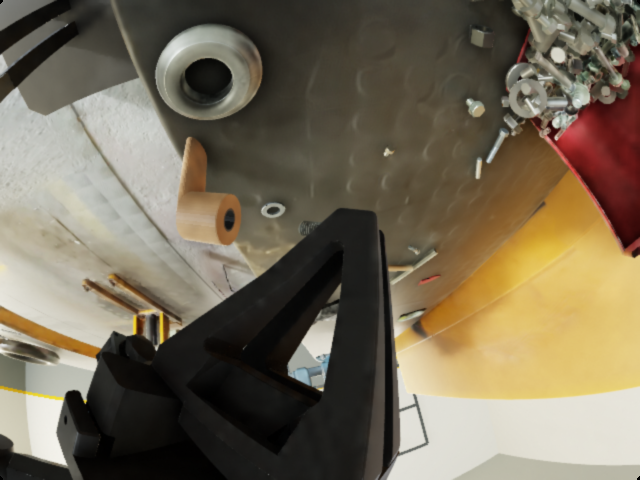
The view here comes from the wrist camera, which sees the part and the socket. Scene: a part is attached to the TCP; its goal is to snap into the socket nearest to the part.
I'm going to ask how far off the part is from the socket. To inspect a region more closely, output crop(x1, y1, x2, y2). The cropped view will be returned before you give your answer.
crop(180, 120, 340, 280)
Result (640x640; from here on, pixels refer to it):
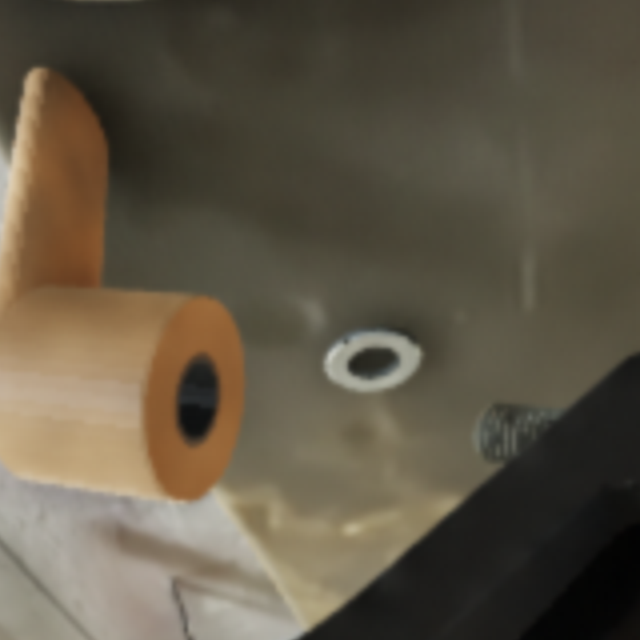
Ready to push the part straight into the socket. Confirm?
Not yet. Swing the part's rear end 22° away from the viewer, pivoting on its leading end. Move the part 3.4 mm away from the viewer. Then slide it straight in.
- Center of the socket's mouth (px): (198, 400)
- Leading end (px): (488, 433)
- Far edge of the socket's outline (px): (216, 402)
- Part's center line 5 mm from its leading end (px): (531, 437)
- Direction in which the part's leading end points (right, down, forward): [-0.85, -0.10, 0.52]
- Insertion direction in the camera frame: [-0.98, -0.12, 0.17]
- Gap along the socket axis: 33.6 mm
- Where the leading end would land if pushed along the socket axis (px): (183, 399)
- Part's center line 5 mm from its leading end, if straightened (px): (538, 439)
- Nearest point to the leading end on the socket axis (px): (496, 433)
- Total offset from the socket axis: 3.4 mm
